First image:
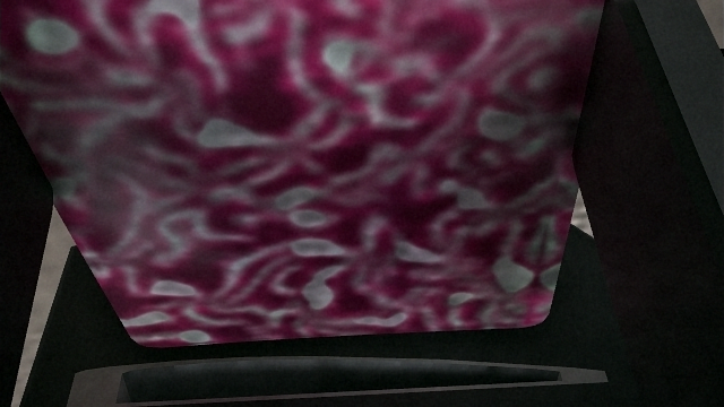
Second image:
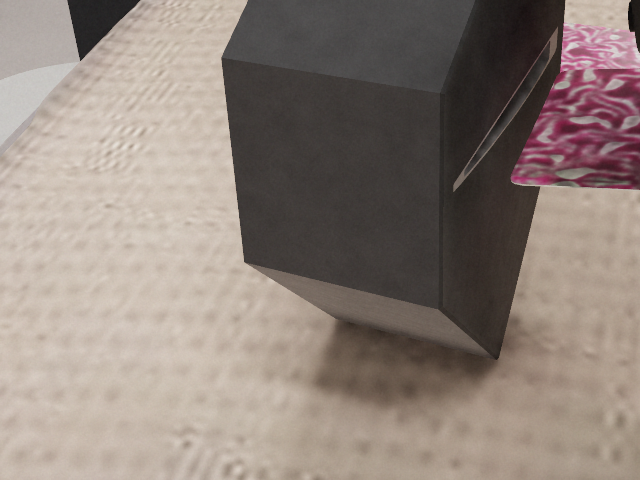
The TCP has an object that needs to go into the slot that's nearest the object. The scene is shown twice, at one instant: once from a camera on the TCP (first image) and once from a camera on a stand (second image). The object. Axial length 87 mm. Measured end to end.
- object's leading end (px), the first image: (340, 336)
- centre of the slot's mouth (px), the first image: (343, 373)
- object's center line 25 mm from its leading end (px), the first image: (324, 228)
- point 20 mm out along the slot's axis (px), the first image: (344, 284)
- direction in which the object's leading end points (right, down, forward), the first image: [0.06, 0.64, 0.77]
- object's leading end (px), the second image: (535, 123)
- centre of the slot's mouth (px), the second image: (510, 111)
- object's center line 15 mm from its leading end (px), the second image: (600, 124)
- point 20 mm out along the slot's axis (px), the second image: (595, 125)
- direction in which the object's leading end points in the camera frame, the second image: [-0.92, -0.07, 0.38]
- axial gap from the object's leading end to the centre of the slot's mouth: 6.0 mm
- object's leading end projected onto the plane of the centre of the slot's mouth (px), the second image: (510, 119)
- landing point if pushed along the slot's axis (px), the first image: (340, 360)

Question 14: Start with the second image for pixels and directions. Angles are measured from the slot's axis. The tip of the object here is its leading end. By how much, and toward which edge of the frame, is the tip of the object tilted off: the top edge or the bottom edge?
8° toward the bottom edge

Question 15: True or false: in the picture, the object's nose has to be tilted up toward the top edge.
True

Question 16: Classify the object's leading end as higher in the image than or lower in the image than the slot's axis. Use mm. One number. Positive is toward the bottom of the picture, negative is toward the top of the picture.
1.8

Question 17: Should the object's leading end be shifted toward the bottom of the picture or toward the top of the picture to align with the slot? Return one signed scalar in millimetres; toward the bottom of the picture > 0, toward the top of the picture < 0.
-1.8

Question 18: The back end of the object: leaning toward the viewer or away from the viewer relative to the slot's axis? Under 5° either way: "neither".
neither

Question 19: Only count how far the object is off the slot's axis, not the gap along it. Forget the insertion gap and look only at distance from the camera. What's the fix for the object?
Move it toward the camera.

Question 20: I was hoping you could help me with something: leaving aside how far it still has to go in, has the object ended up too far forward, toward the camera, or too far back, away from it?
back

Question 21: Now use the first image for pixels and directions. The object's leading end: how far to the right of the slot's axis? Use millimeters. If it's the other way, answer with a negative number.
-0.4
